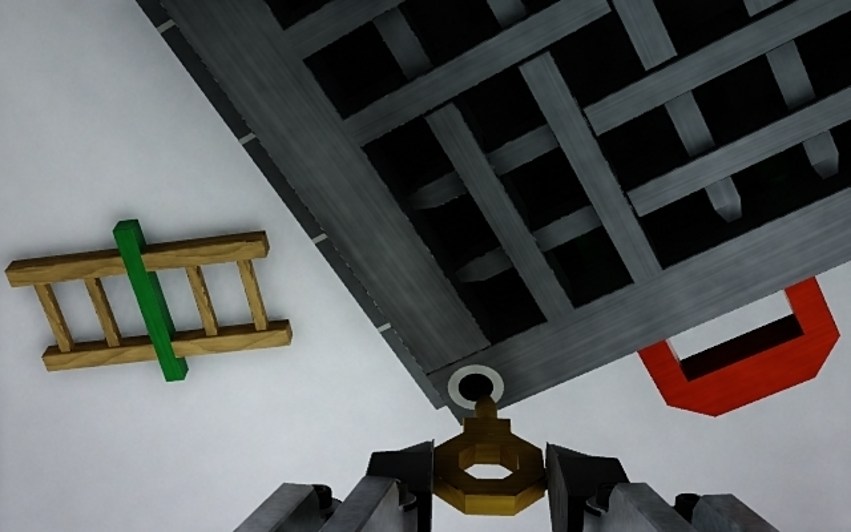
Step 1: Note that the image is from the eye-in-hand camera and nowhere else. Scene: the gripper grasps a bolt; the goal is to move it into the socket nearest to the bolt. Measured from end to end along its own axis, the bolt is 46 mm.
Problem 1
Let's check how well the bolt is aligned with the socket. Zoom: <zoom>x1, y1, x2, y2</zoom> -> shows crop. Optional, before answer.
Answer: <zoom>390, 320, 560, 490</zoom>
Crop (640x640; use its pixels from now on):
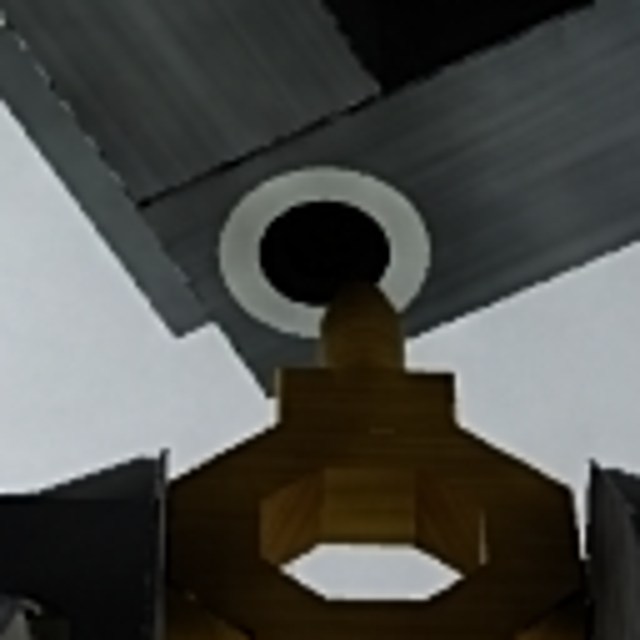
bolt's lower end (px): (360, 301)
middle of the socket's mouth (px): (324, 253)
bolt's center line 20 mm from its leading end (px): (366, 459)
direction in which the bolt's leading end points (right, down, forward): [0.04, -0.39, 0.92]
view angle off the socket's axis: 38 deg
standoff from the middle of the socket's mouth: 1.6 mm
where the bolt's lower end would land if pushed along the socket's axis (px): (359, 287)
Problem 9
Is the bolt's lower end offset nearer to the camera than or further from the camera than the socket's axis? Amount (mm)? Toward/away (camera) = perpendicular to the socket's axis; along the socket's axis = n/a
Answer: further, 3.1 mm
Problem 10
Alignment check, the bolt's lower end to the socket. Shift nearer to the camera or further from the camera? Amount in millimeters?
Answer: nearer, 3.1 mm
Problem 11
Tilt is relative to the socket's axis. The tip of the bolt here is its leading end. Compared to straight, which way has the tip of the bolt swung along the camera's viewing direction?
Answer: Away from the camera
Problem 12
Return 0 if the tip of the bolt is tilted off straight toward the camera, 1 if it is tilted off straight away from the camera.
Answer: 1
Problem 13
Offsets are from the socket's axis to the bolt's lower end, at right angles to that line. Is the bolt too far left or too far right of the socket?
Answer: right
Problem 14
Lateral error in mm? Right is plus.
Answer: 2.4 mm
